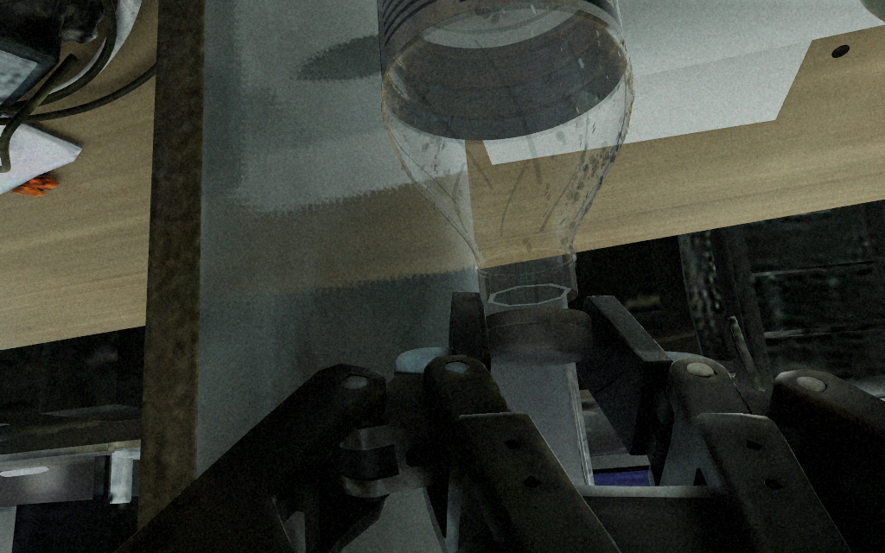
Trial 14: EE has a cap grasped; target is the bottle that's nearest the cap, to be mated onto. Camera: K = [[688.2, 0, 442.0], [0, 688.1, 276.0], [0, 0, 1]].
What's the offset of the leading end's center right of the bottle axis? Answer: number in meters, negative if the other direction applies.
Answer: 0.0008
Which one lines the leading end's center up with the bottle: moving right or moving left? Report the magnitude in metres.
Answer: Left, 0.0008 m
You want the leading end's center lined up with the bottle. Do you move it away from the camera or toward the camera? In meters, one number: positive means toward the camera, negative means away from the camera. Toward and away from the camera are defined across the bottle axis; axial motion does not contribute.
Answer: -0.0023
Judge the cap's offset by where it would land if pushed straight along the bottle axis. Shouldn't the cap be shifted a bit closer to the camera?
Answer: No
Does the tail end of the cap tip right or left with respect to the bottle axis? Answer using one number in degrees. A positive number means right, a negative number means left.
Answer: -4
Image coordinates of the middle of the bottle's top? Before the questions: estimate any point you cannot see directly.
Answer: [528, 295]
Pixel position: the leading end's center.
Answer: [534, 319]
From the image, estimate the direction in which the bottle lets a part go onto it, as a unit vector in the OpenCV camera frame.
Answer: [-0.08, -0.96, 0.28]
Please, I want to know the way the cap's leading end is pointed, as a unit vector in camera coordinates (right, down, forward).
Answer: [-0.02, -0.96, 0.27]
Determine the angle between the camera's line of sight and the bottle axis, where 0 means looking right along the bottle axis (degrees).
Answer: 76°
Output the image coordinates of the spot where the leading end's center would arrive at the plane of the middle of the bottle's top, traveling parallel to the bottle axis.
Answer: [531, 293]
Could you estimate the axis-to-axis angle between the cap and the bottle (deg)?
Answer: 4°
